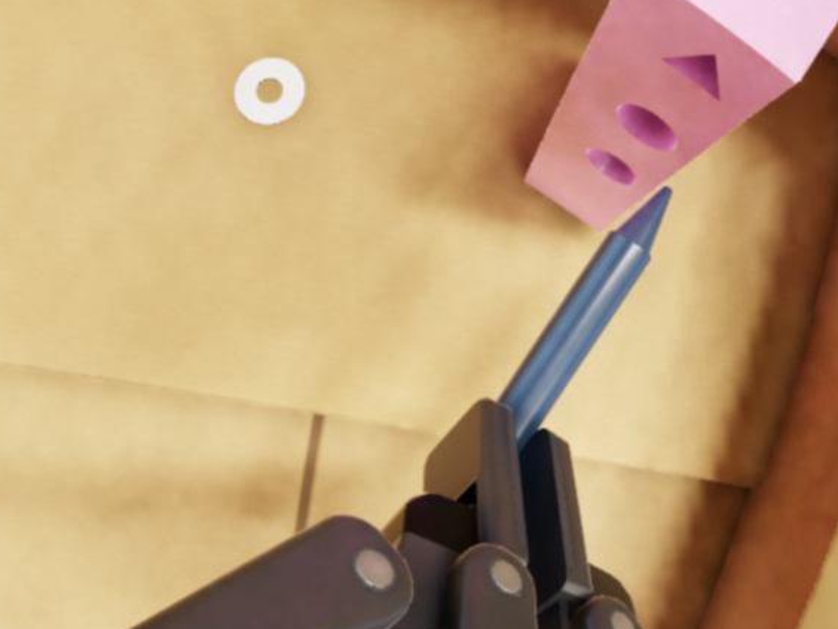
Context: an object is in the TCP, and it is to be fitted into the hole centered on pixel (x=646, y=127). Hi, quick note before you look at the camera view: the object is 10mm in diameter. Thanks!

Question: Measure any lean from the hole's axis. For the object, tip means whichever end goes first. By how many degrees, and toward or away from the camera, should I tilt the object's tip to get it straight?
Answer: 6 degrees, away from the camera.

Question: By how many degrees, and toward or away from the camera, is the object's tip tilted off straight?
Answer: 6 degrees, toward the camera.

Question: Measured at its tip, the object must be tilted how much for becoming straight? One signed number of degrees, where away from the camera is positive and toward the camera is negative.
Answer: +6°

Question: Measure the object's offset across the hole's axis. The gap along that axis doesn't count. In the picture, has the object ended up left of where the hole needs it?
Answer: No

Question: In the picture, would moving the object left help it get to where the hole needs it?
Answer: Yes

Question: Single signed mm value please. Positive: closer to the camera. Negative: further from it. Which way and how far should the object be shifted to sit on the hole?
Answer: 12.0

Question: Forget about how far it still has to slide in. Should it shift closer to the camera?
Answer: Yes
